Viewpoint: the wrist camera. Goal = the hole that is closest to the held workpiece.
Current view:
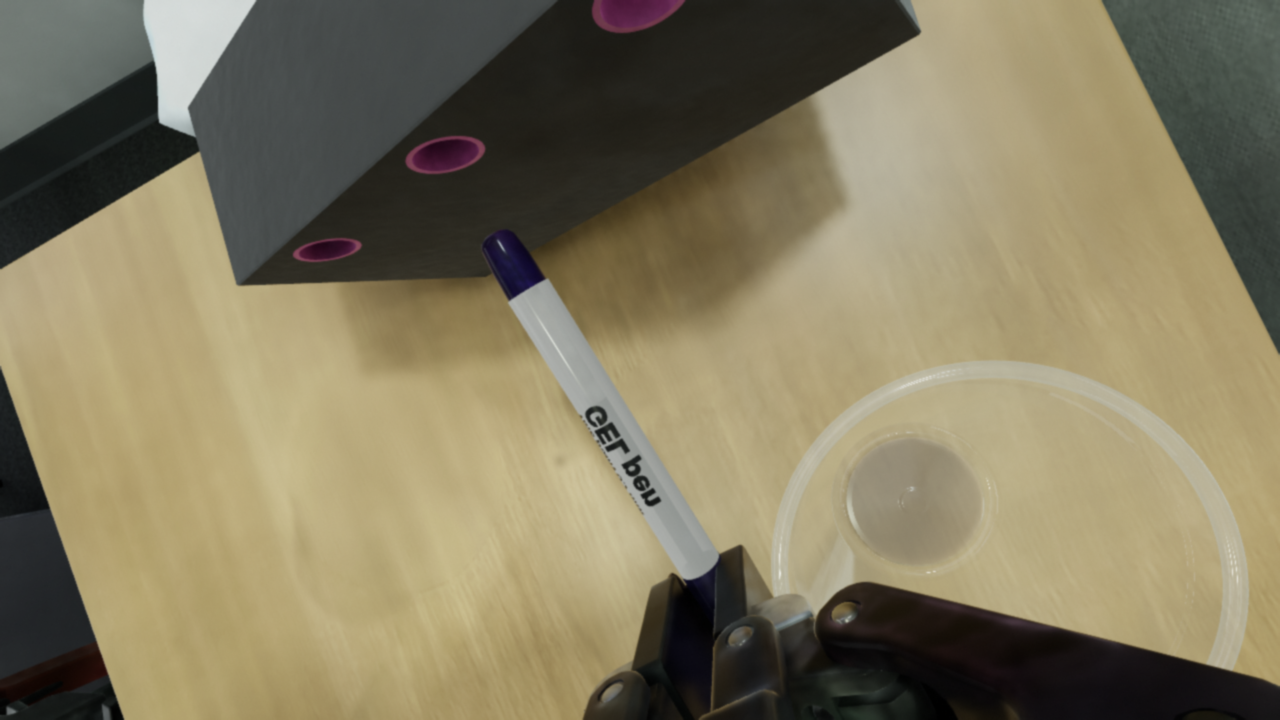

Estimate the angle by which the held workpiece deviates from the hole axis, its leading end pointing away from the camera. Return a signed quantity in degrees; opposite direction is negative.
-8
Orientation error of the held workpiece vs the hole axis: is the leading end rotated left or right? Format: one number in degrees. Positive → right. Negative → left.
-16
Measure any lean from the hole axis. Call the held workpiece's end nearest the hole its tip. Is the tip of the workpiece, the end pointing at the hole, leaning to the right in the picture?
No
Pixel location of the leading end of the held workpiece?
[492, 233]
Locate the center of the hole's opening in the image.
[446, 155]
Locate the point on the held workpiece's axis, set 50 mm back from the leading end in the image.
[610, 423]
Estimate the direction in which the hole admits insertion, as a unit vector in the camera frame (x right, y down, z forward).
[-0.29, -0.96, 0.05]
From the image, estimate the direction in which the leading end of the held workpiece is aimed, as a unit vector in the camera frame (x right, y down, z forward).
[-0.51, -0.85, -0.14]
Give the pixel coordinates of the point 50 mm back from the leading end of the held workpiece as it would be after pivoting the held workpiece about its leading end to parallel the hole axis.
[557, 452]
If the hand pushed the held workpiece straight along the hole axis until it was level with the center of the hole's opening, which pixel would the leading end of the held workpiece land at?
[469, 154]
